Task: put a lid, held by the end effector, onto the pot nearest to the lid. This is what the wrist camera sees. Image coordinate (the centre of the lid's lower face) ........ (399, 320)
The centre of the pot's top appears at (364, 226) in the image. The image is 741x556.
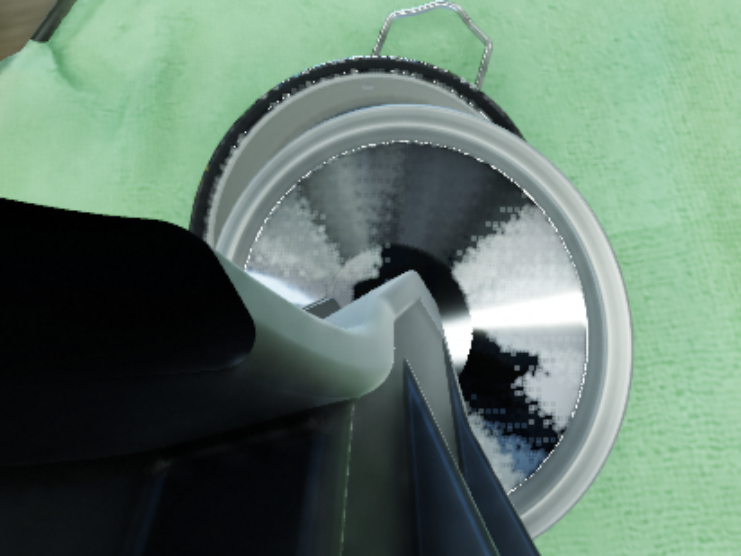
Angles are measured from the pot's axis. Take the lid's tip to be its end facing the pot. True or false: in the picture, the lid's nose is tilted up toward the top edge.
True
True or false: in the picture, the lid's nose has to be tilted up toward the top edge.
False
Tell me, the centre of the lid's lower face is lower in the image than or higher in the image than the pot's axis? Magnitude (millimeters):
22.2 mm lower
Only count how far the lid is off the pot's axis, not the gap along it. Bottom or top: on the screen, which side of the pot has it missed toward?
bottom
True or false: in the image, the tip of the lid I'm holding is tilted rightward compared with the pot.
True
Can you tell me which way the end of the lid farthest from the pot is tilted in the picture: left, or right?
Left
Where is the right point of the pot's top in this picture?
(554, 225)
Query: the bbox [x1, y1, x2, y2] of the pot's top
[187, 53, 552, 433]
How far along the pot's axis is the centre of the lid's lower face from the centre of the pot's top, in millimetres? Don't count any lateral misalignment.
Unclear from nearly end-on: roughly 8 to 23 mm. A side view would settle it.
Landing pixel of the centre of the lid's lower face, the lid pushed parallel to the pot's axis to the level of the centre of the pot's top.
(408, 314)
